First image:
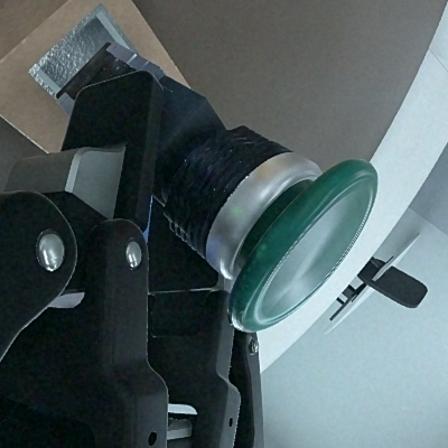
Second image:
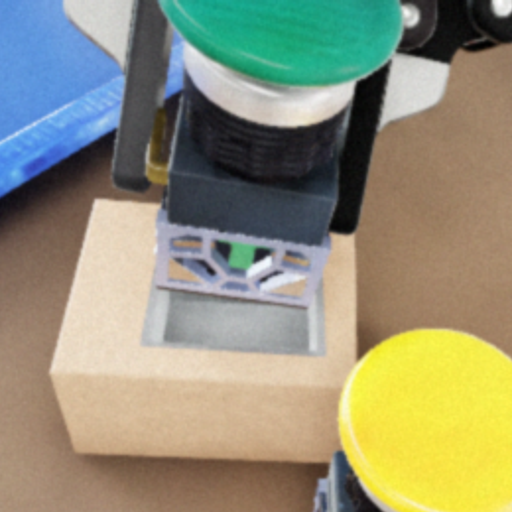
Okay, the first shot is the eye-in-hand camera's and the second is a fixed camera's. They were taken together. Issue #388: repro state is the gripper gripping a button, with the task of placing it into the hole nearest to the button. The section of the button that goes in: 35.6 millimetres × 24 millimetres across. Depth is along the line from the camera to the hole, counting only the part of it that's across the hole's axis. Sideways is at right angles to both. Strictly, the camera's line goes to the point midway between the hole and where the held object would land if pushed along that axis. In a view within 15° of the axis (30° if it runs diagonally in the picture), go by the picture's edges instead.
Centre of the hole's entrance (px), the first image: (99, 77)
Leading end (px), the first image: (112, 102)
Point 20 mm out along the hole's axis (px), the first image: (129, 110)
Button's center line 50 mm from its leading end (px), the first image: (221, 190)
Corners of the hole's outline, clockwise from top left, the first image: (33, 70), (101, 10), (155, 83), (99, 134)
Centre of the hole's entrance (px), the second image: (239, 301)
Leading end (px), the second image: (237, 261)
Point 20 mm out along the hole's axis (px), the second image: (240, 246)
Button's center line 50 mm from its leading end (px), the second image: (267, 108)
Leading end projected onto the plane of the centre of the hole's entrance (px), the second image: (237, 293)
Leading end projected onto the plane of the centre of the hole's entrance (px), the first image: (95, 83)
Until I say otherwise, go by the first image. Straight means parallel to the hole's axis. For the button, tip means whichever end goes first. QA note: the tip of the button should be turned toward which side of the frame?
Right
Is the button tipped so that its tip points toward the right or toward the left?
Its tip points toward the left.
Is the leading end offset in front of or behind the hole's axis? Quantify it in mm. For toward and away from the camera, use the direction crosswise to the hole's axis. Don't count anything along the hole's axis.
Behind, 0.7 mm
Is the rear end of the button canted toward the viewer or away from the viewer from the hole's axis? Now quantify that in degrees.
Toward, 6°
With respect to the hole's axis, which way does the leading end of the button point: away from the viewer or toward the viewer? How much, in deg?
Away, 6°
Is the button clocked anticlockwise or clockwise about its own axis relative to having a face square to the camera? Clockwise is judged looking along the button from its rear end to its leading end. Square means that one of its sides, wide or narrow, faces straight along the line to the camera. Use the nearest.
Clockwise
